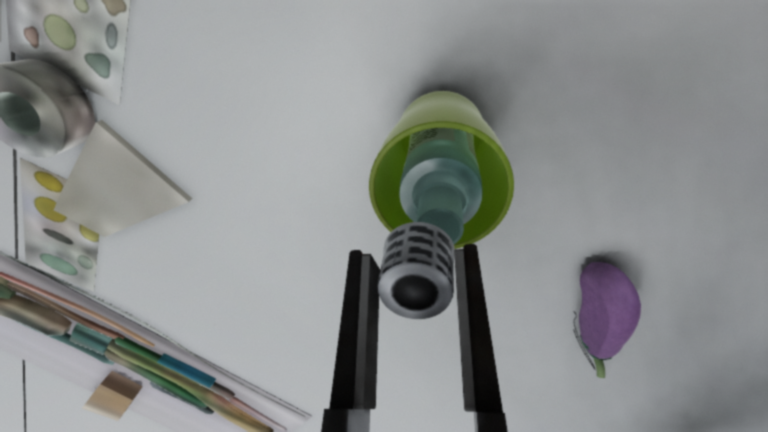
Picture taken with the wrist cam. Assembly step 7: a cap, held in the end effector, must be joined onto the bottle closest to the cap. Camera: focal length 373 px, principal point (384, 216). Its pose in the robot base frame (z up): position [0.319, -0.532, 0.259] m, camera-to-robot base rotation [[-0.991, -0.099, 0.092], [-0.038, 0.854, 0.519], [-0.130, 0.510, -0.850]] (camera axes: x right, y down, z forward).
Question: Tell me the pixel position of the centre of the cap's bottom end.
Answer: (418, 252)

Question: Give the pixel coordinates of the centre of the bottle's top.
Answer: (439, 228)

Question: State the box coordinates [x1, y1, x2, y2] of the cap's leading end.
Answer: [383, 222, 454, 279]

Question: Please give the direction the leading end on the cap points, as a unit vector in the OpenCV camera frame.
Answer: [0.14, -0.50, 0.85]

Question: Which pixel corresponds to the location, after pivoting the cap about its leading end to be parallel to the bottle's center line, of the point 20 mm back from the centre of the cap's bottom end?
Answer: (415, 287)

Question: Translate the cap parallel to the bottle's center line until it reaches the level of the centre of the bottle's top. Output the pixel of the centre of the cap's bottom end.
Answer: (420, 228)

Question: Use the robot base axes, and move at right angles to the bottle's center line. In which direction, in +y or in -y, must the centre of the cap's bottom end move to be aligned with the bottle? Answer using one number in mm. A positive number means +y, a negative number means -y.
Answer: -0.5

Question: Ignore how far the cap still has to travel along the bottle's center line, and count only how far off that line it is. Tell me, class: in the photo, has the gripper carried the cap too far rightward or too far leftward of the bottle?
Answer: It has carried it too far leftward.

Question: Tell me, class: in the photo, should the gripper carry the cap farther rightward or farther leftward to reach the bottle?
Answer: It should carry it farther rightward.

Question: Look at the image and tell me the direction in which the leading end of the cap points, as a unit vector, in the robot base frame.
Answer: [-0.01, 0.01, -1.00]

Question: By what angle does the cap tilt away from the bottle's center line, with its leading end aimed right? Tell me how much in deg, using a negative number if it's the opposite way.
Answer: 0.3

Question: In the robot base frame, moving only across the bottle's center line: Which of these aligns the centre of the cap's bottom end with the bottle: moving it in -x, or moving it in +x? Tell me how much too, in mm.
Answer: -x, 7.9 mm

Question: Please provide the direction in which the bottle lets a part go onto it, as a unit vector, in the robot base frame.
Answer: [0.00, 0.00, -1.00]

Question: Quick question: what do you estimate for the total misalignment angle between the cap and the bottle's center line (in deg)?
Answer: 0.6 deg
